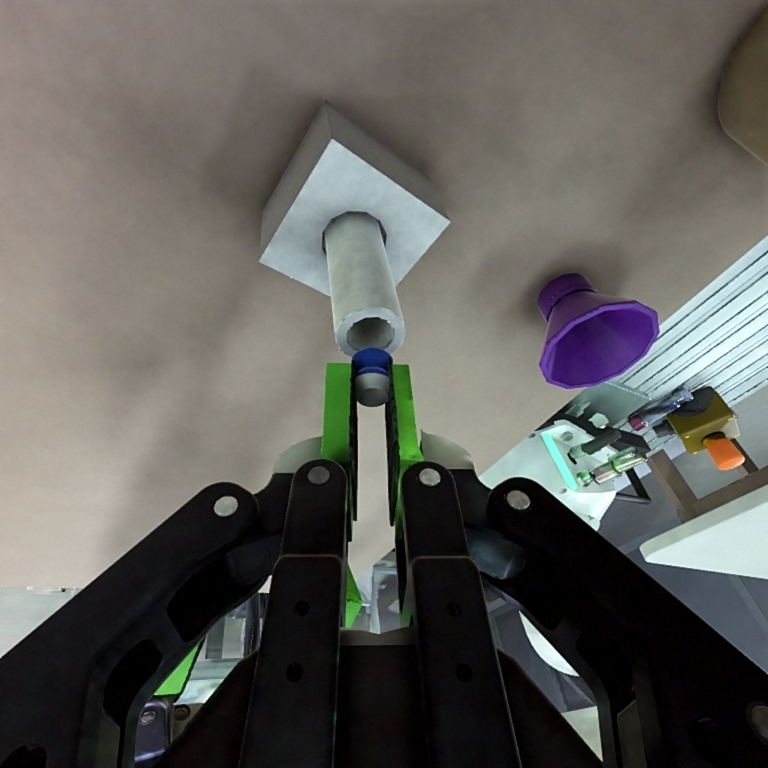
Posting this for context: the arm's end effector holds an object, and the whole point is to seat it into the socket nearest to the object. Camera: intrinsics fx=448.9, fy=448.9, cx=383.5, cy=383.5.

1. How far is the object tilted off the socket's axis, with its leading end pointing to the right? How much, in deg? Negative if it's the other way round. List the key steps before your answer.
Leading end at [372, 356]
10 mm back along its center line: [372, 381]
If it were straight, that would be at [376, 380]
The difference has a component of 4.3 px to the left
At about 3.35 px/mm, that's 4.3 / 3.35 = 1.3 mm
Its back end leans asin(1.3 / 10) = 7° that way, so its leading end points to the right
Answer: +7

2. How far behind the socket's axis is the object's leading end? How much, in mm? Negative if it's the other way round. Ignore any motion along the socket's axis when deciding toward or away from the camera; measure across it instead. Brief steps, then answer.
Leading end at [372, 356], socket at [370, 335]
Gap along the axis ≈ 4.0 mm
Pushed straight in, it lands at [370, 347]
Its miss has a component of 11.8 px away from the viewer
Scale that way ≈ 2.32 px/mm
Offset = 11.8 / 2.32 = 5.1 mm
Answer: +5.1
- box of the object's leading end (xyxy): [353, 343, 390, 368]
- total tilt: 8°
